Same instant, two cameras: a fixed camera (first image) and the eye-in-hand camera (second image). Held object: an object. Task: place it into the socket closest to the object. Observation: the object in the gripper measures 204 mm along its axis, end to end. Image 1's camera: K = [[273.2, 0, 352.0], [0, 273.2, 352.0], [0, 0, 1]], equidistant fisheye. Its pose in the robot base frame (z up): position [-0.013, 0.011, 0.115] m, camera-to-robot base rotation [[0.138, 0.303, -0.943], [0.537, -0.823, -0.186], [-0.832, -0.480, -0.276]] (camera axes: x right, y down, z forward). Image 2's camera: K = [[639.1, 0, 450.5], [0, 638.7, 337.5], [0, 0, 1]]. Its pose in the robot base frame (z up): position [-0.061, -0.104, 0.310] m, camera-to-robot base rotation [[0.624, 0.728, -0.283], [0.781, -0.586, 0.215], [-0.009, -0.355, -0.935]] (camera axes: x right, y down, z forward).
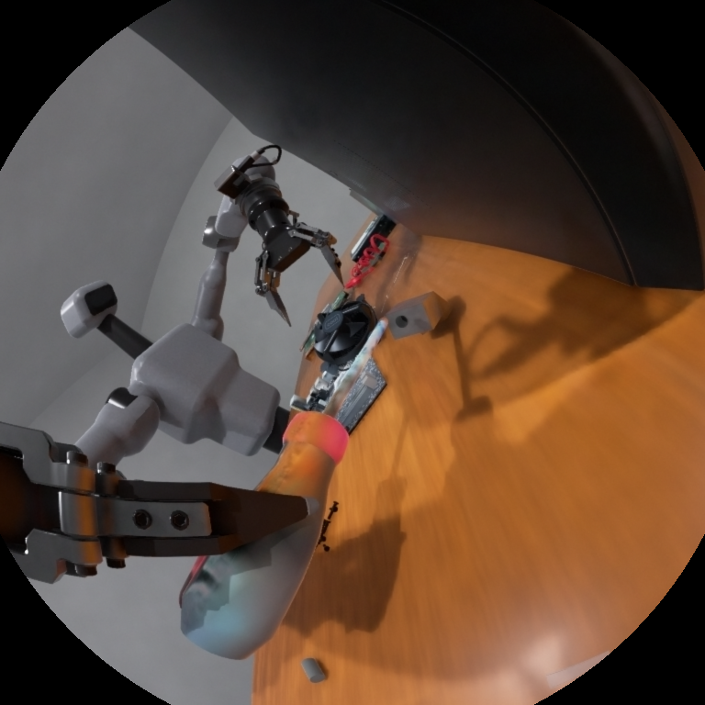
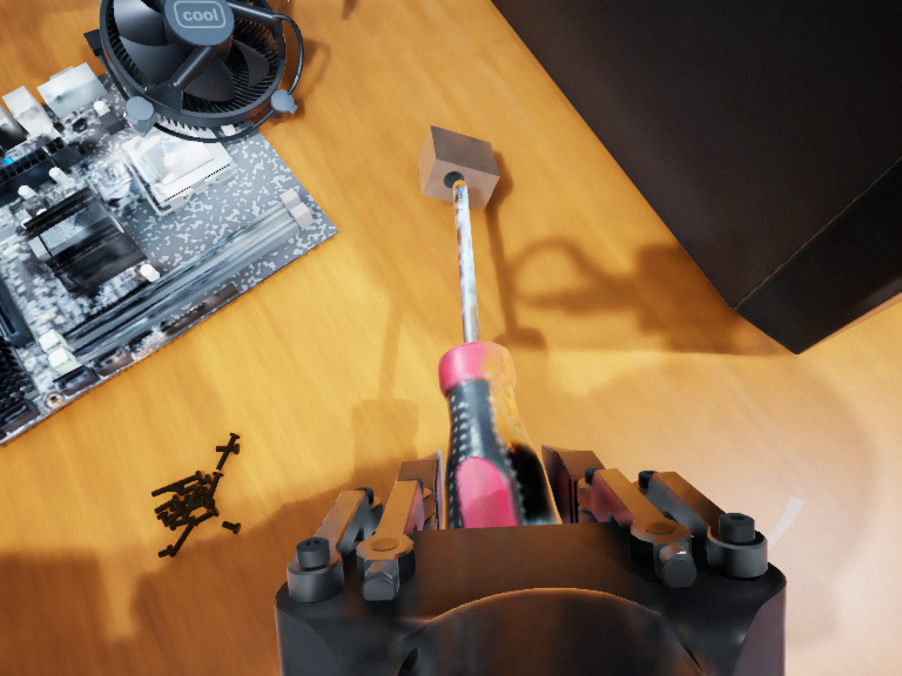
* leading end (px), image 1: (384, 320)
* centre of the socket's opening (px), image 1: (401, 321)
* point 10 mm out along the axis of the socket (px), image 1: (397, 326)
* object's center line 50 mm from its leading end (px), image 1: (363, 365)
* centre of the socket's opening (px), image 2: (453, 180)
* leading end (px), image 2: (459, 183)
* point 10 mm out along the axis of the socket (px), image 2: (456, 191)
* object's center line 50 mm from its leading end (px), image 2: (471, 267)
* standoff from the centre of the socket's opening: 19 mm
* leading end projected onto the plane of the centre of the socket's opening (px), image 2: (455, 163)
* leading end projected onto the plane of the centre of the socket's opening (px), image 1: (393, 311)
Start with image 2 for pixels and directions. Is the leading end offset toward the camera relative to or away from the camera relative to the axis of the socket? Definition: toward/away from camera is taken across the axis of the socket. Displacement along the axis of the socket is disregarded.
toward
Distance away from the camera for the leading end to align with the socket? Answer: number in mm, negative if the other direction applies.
9
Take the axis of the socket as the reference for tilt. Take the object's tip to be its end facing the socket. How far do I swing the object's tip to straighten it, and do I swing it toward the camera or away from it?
13°, away from the camera
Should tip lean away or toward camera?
away
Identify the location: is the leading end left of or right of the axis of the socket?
right
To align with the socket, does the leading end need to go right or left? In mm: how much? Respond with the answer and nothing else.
left, 2 mm
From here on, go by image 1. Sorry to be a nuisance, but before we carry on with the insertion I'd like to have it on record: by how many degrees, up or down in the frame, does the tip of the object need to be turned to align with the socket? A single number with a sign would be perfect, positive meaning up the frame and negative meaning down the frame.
-8°
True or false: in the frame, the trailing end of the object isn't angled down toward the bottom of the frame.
False
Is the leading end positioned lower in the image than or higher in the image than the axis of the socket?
higher
